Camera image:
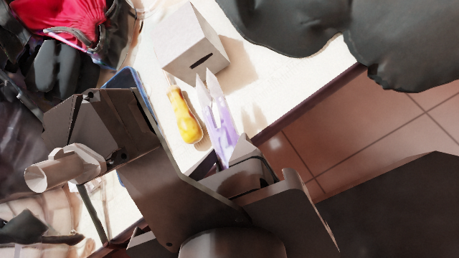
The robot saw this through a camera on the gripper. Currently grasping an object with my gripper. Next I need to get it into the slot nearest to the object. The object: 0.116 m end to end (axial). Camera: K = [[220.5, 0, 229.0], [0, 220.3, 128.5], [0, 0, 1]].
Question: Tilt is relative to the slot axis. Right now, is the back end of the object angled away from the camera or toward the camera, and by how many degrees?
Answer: Away from the camera, 3 degrees
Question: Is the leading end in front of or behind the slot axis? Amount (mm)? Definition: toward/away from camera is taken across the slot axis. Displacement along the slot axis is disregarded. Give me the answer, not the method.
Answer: In front, 15.6 mm
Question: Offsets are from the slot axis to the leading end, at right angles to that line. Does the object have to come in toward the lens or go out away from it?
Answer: out
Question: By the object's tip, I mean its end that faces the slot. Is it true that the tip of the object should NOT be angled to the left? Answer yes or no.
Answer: no
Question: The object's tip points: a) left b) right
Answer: b
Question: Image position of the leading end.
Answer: [201, 70]
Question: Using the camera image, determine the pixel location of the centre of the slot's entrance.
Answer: [201, 61]
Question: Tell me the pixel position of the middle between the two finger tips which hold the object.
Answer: [233, 144]
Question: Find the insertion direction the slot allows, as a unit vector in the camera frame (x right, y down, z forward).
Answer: [-0.35, -0.87, 0.33]
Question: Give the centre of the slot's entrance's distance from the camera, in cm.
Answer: 25.5 cm
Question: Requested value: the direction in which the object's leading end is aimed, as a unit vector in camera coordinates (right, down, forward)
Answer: [-0.32, -0.90, 0.28]
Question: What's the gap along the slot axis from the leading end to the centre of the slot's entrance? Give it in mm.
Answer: 22.6 mm
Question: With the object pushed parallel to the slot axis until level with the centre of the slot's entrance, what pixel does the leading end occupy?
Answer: [194, 53]
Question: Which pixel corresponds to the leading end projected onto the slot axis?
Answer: [207, 77]
